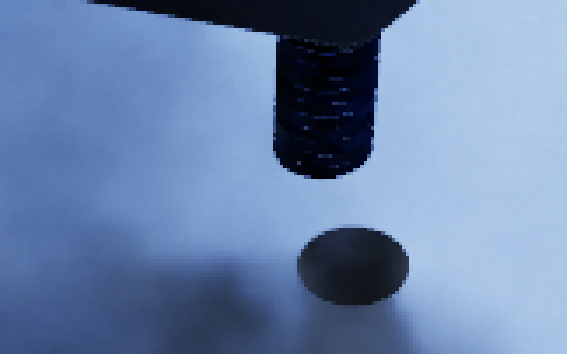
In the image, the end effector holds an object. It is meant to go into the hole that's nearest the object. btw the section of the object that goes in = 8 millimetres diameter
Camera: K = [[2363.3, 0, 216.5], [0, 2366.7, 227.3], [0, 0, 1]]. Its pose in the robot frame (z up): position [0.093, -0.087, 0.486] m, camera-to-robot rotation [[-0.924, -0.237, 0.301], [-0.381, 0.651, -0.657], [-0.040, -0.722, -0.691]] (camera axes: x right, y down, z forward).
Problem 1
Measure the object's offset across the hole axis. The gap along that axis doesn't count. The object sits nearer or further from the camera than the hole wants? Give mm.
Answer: Further, 4.7 mm.
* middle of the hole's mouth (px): (353, 264)

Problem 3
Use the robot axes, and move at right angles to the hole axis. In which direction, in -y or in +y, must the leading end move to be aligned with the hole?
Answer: +y
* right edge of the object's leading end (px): (373, 149)
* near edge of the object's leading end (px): (322, 182)
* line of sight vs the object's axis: 48°
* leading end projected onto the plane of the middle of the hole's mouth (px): (323, 225)
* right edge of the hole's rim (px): (409, 264)
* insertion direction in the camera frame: [0.04, 0.72, 0.69]

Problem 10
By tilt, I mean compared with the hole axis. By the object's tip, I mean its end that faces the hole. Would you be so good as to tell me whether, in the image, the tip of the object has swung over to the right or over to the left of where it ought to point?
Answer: It has swung 3° over to the left.

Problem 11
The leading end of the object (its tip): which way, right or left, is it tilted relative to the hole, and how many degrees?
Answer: Left, 3°
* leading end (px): (322, 148)

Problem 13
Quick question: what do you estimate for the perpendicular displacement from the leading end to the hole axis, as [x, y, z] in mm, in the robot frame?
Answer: [-3.9, 3.5, 0.0]

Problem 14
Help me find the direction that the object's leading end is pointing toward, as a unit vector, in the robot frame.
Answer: [0.04, 0.02, -1.00]

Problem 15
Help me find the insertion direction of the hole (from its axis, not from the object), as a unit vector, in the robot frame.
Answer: [0.00, 0.00, -1.00]
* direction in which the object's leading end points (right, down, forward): [-0.01, 0.72, 0.69]
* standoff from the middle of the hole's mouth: 8.6 mm
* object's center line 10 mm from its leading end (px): (328, 51)
